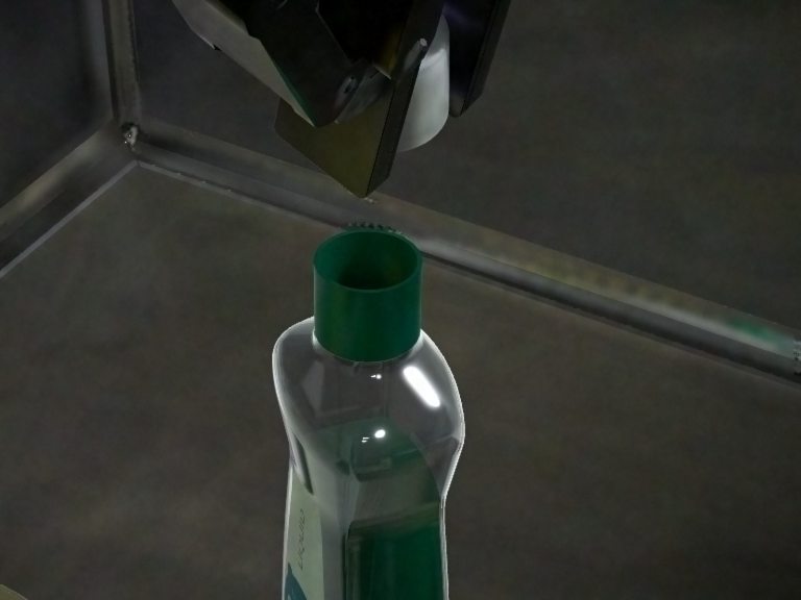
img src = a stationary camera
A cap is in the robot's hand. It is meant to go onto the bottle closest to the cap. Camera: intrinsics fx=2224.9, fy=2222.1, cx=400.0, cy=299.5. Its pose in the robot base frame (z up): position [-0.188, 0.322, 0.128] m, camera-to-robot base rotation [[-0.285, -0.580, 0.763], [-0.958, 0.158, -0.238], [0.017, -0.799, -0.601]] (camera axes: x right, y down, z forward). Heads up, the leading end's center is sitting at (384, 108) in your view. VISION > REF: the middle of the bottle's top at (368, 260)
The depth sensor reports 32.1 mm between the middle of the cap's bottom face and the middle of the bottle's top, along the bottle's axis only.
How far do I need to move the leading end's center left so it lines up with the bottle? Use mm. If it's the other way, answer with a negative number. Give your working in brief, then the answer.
Leading end at (384, 108), bottle at (368, 260)
Gap along the axis ≈ 32.1 mm
Pushed straight on, it lands at (382, 255)
Its miss has a component of 14.1 px right
Scale that way ≈ 5.38 px/mm
Offset = 14.1 / 5.38 = 2.6 mm
So: 2.6
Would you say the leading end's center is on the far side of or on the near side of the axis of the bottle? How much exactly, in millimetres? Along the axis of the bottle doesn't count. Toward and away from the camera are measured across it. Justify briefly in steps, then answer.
Leading end at (384, 108), bottle at (368, 260)
Gap along the axis ≈ 32.1 mm
Pushed straight on, it lands at (382, 255)
Its miss has a component of 5.4 px to the far side
Scale that way ≈ 3.14 px/mm
Offset = 5.4 / 3.14 = 1.7 mm
So: Far side, 1.7 mm
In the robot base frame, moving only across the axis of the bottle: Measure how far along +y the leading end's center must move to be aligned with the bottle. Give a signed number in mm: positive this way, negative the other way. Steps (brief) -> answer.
Move right ≈ -2.6 mm, along [-0.28, -0.96, 0.00]
Move to the far side ≈ -1.7 mm, along [0.96, -0.28, 0.00]
y: -2.6 × -0.96 + -1.7 × -0.28 = 3.0 mm
So: 3.0
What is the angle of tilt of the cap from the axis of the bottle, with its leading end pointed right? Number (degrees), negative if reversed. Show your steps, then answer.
Leading end at (384, 108)
10 mm back along its center line: (383, 67)
If it were straight, that would be at (385, 59)
The difference has a component of 1.3 px left
At about 5.73 px/mm, that's 1.3 / 5.73 = 0.2 mm
Its top leans asin(0.2 / 10) = 1° that way, so its leading end points right
So: 1
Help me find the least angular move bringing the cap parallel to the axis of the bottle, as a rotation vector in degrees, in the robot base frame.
[5, 12, 0]
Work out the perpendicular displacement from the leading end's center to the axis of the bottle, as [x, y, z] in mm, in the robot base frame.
[-0.9, 3.0, 0.0]
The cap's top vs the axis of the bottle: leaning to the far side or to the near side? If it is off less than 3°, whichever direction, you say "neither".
Near side
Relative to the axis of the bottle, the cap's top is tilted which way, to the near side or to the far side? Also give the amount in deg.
Near side, 12°
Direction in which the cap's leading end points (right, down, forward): [0.01, 0.65, 0.76]
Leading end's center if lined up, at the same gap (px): (369, 113)
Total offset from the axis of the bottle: 3.1 mm
